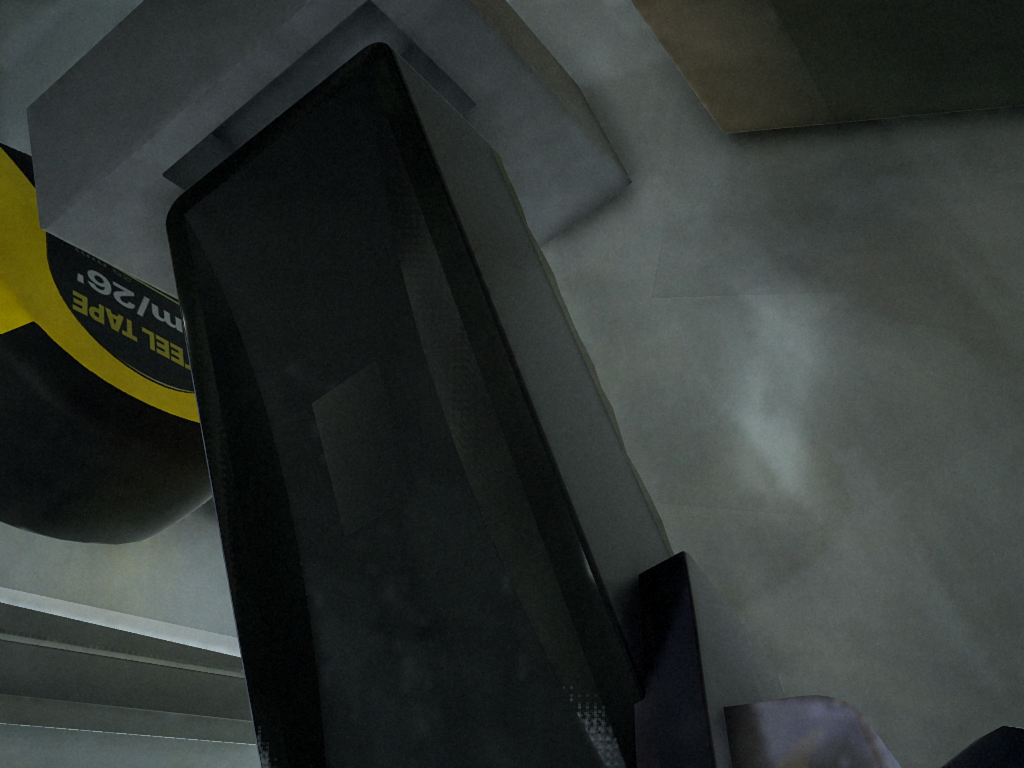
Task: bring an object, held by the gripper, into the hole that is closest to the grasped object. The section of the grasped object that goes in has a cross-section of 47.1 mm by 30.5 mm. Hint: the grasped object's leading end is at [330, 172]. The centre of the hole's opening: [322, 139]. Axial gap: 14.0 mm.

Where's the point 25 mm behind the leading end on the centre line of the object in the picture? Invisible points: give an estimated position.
[364, 281]
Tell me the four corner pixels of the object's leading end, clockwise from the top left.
[165, 203], [377, 33], [486, 141], [293, 284]
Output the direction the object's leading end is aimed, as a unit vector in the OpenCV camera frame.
[-0.30, -0.78, 0.55]
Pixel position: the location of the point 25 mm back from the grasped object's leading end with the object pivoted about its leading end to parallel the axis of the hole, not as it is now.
[368, 282]
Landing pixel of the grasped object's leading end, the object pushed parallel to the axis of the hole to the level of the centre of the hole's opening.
[312, 117]
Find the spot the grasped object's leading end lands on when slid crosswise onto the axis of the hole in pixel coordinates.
[341, 193]
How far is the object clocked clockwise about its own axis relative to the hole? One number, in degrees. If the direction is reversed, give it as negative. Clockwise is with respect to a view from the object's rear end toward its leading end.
1
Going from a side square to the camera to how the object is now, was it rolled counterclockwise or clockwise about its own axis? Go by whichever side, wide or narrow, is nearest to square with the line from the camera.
counterclockwise
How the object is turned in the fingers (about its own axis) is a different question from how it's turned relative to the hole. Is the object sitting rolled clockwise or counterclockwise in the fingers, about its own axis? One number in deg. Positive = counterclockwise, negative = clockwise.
0
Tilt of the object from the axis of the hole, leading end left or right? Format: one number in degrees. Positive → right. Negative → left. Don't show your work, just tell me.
1
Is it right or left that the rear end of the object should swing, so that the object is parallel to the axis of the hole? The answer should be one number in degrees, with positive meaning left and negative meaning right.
-1
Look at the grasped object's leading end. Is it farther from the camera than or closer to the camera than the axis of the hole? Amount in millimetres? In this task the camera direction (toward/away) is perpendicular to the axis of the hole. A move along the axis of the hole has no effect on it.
5.3 mm closer
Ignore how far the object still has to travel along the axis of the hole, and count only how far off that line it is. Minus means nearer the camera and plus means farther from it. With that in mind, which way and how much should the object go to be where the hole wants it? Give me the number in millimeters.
+5.3 mm
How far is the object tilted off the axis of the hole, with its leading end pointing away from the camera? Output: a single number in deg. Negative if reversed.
1
